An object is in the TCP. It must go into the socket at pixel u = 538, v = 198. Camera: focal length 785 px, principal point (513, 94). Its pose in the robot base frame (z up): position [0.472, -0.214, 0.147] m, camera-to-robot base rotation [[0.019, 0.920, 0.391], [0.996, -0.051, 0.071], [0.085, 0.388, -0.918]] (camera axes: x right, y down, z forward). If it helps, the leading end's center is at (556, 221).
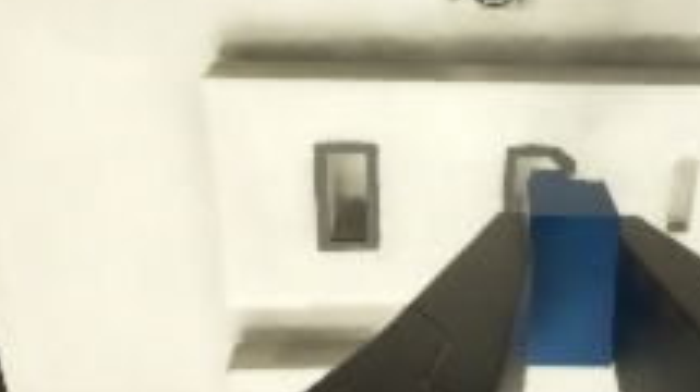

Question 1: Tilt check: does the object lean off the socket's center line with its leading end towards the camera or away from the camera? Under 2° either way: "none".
Away
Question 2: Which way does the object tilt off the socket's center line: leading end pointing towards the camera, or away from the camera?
Away
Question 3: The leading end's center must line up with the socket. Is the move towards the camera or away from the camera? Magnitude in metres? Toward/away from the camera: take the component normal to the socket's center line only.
0.011 m away
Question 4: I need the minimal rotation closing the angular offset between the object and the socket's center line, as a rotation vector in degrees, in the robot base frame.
[-3, 11, 0]
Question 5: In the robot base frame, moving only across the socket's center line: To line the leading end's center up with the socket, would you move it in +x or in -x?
+x
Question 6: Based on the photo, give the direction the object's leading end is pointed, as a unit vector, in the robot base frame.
[0.19, 0.06, -0.98]
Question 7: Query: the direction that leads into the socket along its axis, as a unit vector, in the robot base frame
[0.00, 0.00, -1.00]
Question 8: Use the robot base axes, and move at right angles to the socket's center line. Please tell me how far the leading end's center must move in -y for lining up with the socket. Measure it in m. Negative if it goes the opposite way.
0.000
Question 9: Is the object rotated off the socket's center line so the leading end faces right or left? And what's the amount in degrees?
1.0° right
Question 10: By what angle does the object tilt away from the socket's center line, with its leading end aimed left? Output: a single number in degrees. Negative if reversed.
-1.0
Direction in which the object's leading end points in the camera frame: [-0.02, -0.21, 0.98]
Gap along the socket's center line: 0.026 m
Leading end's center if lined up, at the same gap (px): (555, 277)
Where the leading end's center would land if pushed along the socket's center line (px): (538, 149)
